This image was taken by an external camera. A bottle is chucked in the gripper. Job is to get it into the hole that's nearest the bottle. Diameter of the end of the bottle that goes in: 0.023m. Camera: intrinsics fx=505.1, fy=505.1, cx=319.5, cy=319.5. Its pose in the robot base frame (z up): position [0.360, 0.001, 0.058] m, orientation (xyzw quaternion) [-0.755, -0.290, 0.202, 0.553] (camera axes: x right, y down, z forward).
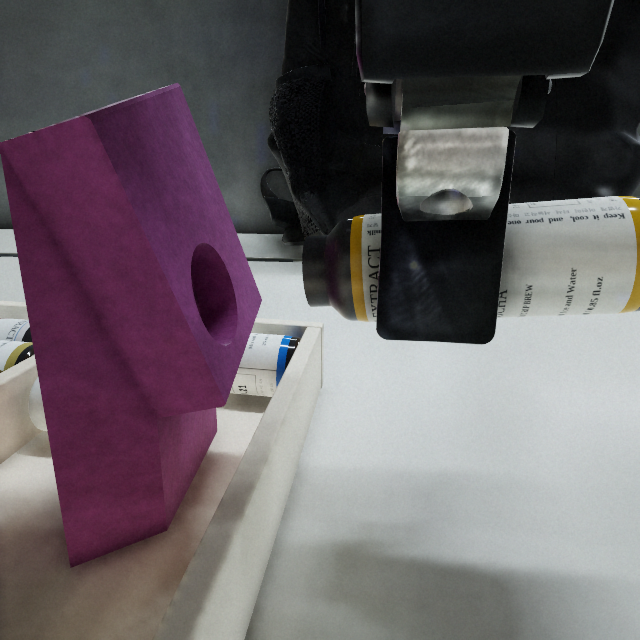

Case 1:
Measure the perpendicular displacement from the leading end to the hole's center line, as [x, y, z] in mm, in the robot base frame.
[0.1, -0.1, -0.2]
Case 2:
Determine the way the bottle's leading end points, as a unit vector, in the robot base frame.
[-0.85, -0.52, -0.11]
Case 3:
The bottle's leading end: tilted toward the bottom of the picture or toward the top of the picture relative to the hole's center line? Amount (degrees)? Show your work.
Leading end at (310, 271)
50 mm back along its center line: (544, 258)
If it were straight, that would be at (539, 219)
The difference has a component of 39.3 px toward the bottom of the picture
At about 4.81 px/mm, that's 39.3 / 4.81 = 8.2 mm
Its rear end leans asin(8.2 / 50) = 9° that way, so its leading end points toward the top of the picture
Answer: 9° up
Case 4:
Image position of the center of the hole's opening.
(216, 294)
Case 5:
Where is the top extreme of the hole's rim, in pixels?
(203, 242)
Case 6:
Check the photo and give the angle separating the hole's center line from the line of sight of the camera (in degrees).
68
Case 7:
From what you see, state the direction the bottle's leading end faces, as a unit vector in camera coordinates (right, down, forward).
[-0.98, 0.04, 0.19]
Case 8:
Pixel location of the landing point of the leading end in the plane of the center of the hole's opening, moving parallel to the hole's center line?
(216, 293)
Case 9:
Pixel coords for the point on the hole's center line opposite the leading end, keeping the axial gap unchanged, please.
(310, 272)
